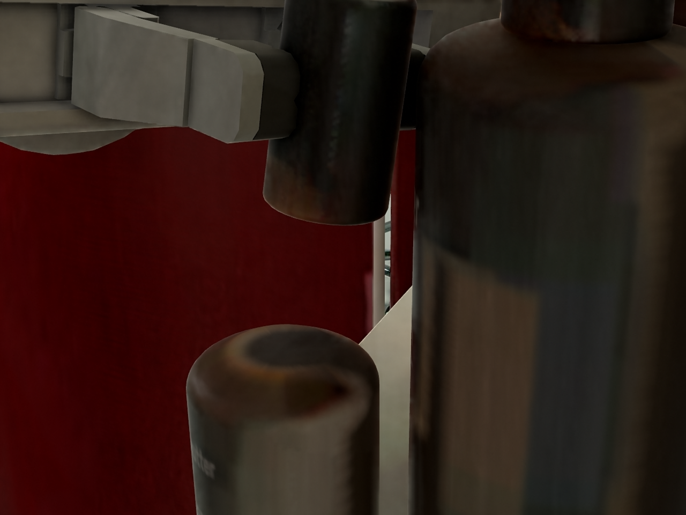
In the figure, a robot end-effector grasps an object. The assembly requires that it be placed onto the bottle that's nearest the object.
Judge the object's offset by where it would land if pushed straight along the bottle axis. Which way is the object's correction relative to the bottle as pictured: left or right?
Left
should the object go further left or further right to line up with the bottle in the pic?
further left
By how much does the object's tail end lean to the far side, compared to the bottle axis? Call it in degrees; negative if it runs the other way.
1
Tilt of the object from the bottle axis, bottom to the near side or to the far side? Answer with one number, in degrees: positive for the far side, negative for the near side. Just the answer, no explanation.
-1
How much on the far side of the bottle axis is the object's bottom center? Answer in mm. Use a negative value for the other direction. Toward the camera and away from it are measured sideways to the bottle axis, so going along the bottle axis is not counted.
8
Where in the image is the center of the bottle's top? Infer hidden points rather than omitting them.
[282, 347]
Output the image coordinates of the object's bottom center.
[324, 205]
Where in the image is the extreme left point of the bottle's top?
[220, 349]
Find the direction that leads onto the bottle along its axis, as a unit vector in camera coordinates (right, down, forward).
[0.01, 0.92, 0.39]
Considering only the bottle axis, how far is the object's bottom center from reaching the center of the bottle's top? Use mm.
30 mm
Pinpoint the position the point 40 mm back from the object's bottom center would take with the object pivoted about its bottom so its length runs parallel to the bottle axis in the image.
[322, 19]
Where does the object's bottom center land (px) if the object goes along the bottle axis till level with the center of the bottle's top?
[326, 330]
